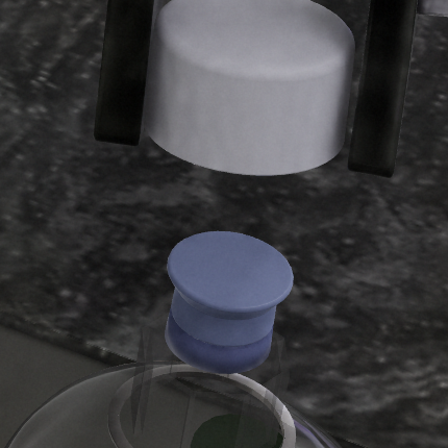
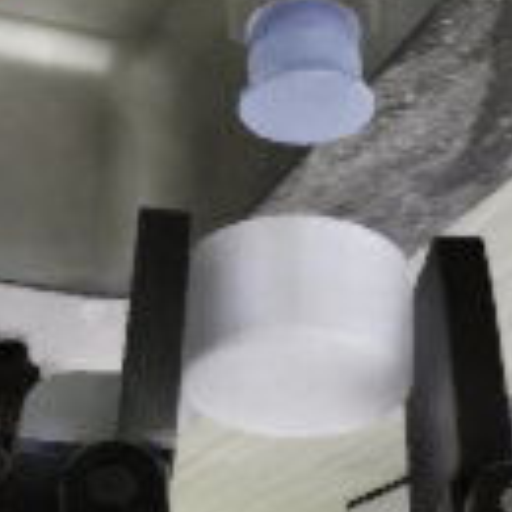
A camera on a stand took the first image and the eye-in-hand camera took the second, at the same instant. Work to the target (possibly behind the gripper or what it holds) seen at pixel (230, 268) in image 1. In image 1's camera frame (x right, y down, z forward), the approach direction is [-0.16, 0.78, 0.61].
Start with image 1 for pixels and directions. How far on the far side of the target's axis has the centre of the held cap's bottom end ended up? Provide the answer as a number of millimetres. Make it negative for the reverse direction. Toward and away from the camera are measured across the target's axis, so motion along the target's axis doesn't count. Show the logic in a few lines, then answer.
Image 1: leading end at (243, 128), target at (230, 268)
Image 2: leading end at (296, 278), target at (306, 111)
Let g be the gap along the axis, d the offset away from image 1's camera, and s the offset to the right in image 1
s ≈ -2.0 mm
In image 1 it looks 21.9 mm out along the axis: 0.8 g + 0.6 d = 21.9
In image 2 it looks 23.2 mm out along the axis: 0.86 g - 0.51 d + 0.09 s = 23.2
Solving: g = 27.3 mm, d = 0.1 mm
Final answer: +0.1

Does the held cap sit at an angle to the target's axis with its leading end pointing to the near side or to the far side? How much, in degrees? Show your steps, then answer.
If it were straight, the held cap would be seen about 56° from end-on
It's seen about 63° from end-on
Its tail end leans 63 - 56 = 7° to the far side, so its leading end points to the near side
Final answer: near side, 7 deg

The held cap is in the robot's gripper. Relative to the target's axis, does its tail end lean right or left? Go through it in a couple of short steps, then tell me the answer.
Leading end at (243, 128)
10 mm back along its center line: (250, 71)
If it were straight, that would be at (252, 76)
The difference has a component of 3.5 px left
At about 6.44 px/mm, that's 3.5 / 6.44 = 0.5 mm
Its tail end leans asin(0.5 / 10) = 3° that way, so its leading end points right
Final answer: left

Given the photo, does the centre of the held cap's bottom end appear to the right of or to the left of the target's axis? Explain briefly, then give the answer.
Leading end at (243, 128), target at (230, 268)
Gap along the axis ≈ 27.3 mm
Pushed straight on, it lands at (218, 265)
Its miss has a component of 12.5 px left
Scale that way ≈ 6.17 px/mm
Offset = 12.5 / 6.17 = 2.0 mm
Final answer: left
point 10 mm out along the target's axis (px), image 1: (239, 218)
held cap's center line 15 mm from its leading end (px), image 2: (294, 374)
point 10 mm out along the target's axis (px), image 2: (307, 169)
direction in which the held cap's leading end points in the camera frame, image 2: [0.05, -0.83, 0.55]
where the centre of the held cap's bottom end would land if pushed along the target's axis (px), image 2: (292, 110)
